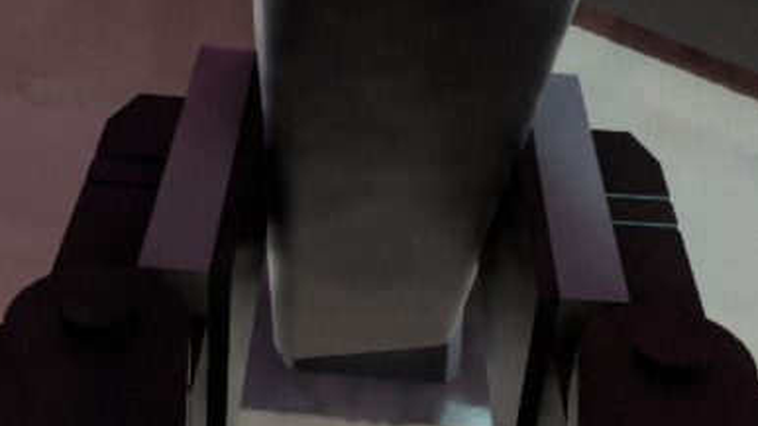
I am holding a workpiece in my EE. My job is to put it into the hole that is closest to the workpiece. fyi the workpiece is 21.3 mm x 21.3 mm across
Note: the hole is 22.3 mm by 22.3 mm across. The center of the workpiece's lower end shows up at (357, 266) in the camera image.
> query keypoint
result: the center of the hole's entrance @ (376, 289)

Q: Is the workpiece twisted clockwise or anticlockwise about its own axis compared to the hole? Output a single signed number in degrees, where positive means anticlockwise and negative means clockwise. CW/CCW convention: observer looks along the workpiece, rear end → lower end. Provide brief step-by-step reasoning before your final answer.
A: Across its lower end, its midline runs from (268, 274) to (445, 259)
Matched to the hole, that would run from (269, 258) to (445, 275)
So it's rolled about 11° anticlockwise
Answer: 11
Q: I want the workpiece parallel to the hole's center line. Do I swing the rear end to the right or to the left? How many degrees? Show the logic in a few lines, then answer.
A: Lower end at (357, 266)
50 mm back along its center line: (380, 93)
If it were straight, that would be at (362, 131)
The difference has a component of 17.9 px to the right
At about 11.3 px/mm, that's 17.9 / 11.3 = 1.6 mm
Its rear end leans asin(1.6 / 50) = 2° that way, so its lower end points to the left
Answer: 2 deg left
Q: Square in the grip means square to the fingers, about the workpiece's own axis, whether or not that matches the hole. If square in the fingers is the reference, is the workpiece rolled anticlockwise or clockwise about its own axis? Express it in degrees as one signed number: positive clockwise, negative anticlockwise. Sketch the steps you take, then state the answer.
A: Across its lower end, its midline runs from (268, 274) to (445, 259)
Square in the fingers, that would run from (269, 260) to (445, 273)
So it's rolled about 9° anticlockwise
Answer: -9
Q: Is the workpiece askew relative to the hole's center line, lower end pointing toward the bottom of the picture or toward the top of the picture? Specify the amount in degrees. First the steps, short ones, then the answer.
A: Lower end at (357, 266)
50 mm back along its center line: (380, 93)
If it were straight, that would be at (362, 131)
The difference has a component of 38.9 px toward the top of the picture
At about 10.63 px/mm, that's 38.9 / 10.63 = 3.7 mm
Its rear end leans asin(3.7 / 50) = 4° that way, so its lower end points toward the bottom of the picture
Answer: 4 deg down
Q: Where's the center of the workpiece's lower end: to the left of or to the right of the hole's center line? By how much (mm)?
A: 2.5 mm left
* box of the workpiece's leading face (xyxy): [262, 177, 456, 361]
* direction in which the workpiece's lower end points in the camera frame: [-0.07, 0.38, 0.92]
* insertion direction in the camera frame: [-0.04, 0.31, 0.95]
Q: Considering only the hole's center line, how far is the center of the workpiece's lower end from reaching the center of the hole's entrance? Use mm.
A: Can't tell exactly from nearly end-on: roughly 0 to 13 mm. A side view would help.
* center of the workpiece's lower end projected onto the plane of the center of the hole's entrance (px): (357, 286)
